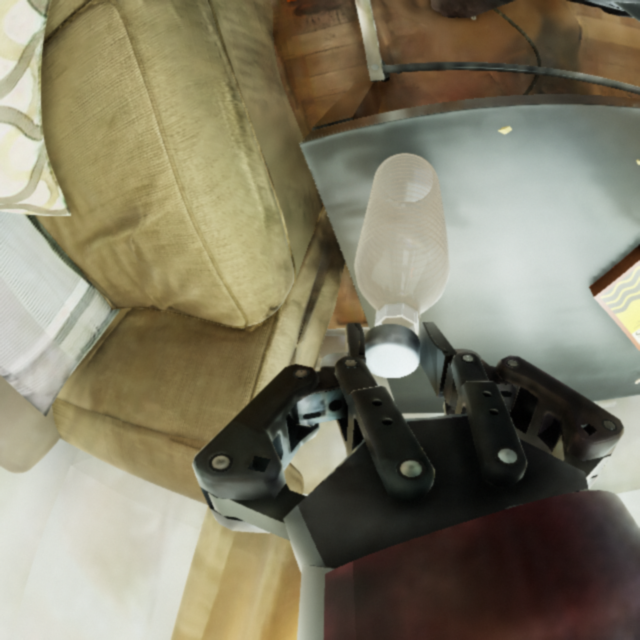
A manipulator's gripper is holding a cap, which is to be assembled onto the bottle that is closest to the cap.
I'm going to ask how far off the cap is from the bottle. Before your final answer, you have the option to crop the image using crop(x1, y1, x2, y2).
crop(360, 270, 470, 380)
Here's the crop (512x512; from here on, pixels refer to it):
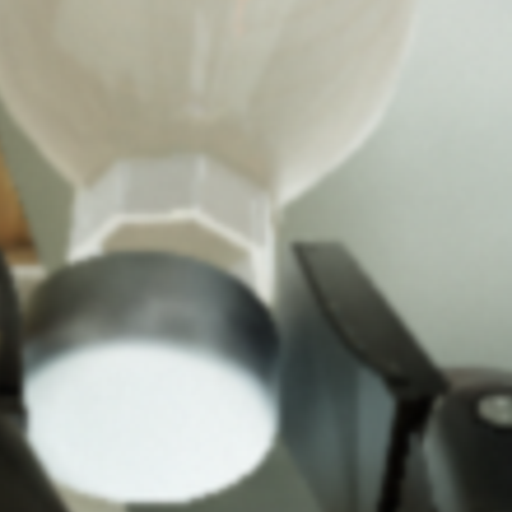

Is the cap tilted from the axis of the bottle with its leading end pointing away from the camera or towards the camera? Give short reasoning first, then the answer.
If it were straight, the cap would be seen about 52° from end-on
It's seen about 49° from end-on
Its back end leans 52 - 49 = 3° towards the camera, so its leading end points away from the camera
So: Away
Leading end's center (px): (147, 339)
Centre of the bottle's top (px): (170, 280)
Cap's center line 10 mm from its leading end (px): (140, 408)
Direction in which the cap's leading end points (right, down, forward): [0.21, -0.71, 0.68]
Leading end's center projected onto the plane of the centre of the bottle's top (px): (153, 279)
